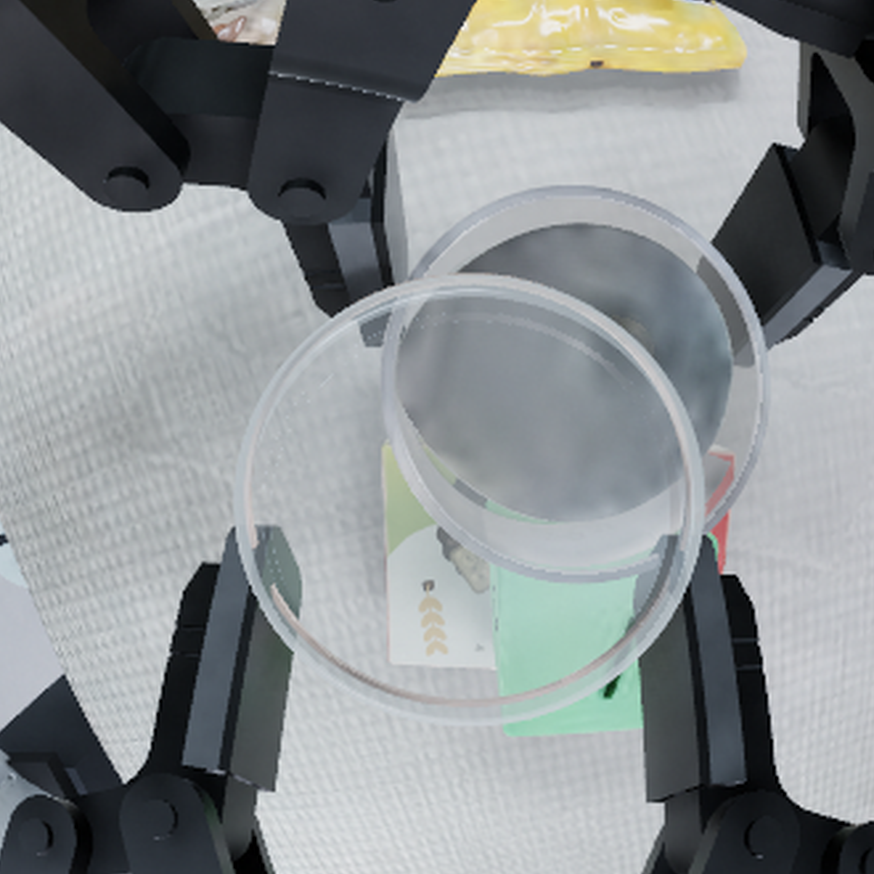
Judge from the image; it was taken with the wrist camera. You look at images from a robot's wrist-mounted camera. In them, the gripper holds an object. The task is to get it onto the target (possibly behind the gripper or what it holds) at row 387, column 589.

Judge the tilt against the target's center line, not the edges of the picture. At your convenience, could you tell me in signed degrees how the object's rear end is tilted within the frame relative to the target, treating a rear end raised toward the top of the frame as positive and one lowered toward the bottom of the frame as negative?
-4.3°
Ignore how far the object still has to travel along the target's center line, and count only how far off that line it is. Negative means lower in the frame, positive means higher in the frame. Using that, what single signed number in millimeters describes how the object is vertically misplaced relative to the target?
-17.5 mm
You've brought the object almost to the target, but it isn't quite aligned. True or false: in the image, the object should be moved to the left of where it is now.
False
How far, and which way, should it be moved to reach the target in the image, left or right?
16.4 mm right
